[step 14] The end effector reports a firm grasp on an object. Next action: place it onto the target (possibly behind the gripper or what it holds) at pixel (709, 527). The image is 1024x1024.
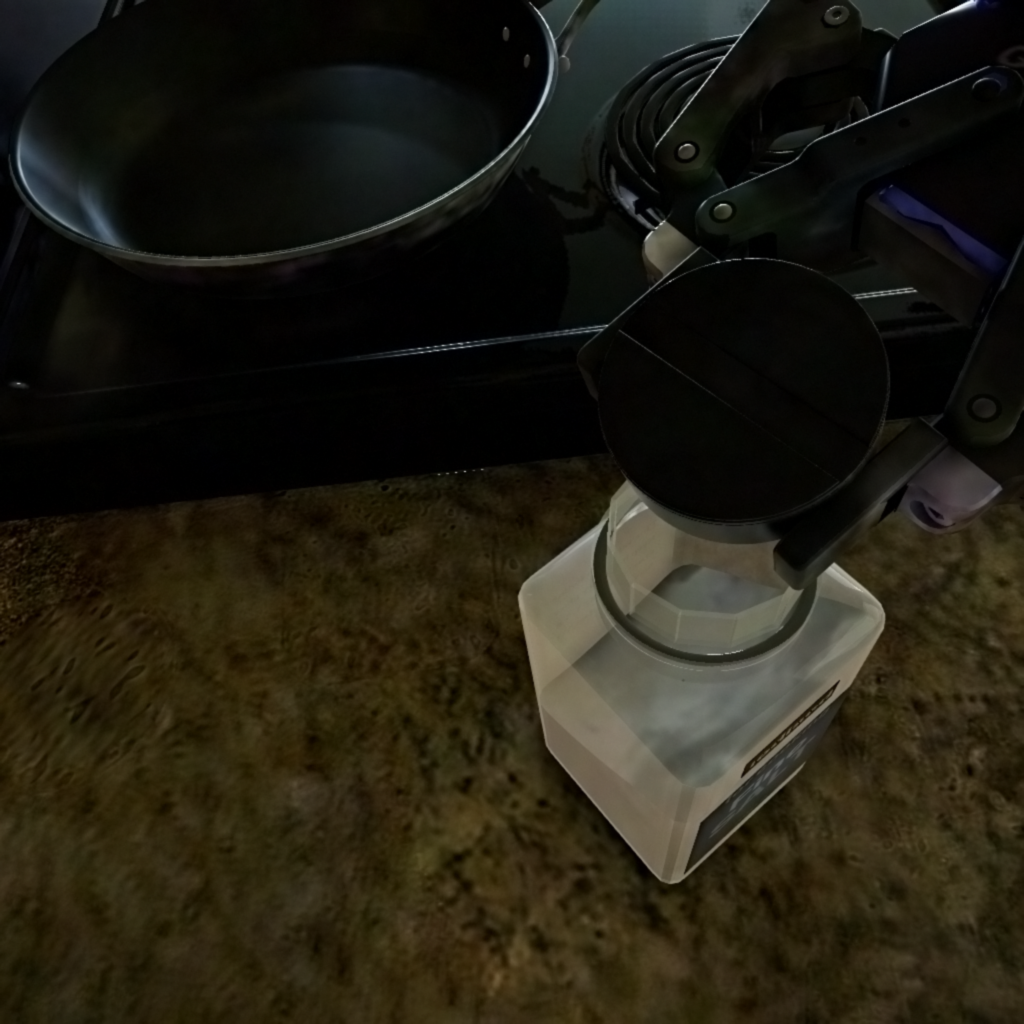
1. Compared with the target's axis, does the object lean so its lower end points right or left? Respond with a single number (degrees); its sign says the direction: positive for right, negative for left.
8.1
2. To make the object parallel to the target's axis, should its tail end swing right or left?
Right
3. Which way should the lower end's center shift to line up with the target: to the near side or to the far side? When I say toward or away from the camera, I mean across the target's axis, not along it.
Near side
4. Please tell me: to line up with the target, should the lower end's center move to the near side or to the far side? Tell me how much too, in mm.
10 mm to the near side
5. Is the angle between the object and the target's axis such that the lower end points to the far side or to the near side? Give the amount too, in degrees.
20.2° to the far side
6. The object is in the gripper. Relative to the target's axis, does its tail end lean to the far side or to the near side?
Near side
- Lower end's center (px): (742, 419)
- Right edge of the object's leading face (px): (881, 433)
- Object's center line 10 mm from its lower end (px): (739, 401)
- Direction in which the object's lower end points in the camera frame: [0.32, 0.26, 0.91]
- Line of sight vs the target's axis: 33.4°
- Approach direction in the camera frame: [0.10, 0.56, 0.83]
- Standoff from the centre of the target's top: 28 mm
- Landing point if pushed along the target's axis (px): (728, 494)
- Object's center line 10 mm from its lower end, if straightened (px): (748, 388)
